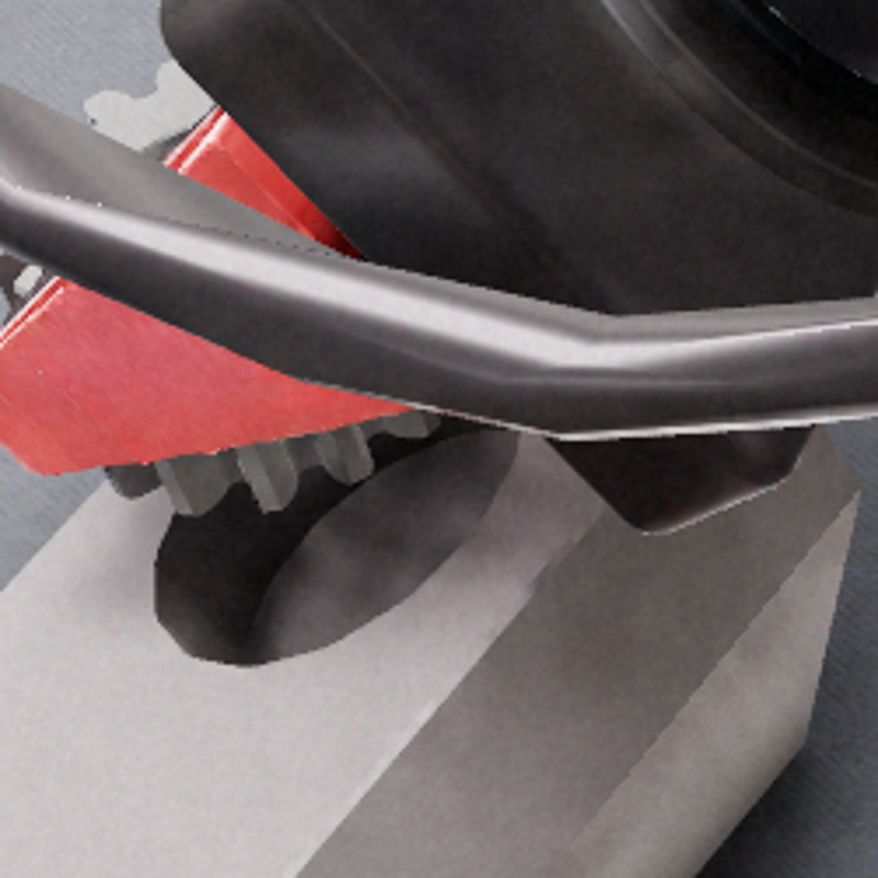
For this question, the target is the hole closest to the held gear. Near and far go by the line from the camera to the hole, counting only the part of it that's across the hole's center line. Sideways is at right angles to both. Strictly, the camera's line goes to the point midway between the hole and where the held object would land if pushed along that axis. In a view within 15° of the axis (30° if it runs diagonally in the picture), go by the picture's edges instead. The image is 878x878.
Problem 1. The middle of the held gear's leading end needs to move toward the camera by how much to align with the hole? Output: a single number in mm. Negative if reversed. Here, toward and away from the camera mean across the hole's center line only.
11.0

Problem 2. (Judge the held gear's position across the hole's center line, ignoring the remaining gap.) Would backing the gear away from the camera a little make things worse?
Yes
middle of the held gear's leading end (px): x=287, y=374
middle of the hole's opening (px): x=335, y=491
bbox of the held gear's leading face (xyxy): [85, 244, 490, 517]
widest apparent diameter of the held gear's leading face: 425 px
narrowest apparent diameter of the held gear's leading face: 242 px
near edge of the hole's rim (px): x=418, y=589
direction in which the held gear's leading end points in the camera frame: [0.19, 0.72, 0.67]
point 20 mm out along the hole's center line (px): x=216, y=355
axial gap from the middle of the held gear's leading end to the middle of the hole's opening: 7.1 mm
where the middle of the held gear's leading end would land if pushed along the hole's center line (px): x=326, y=420
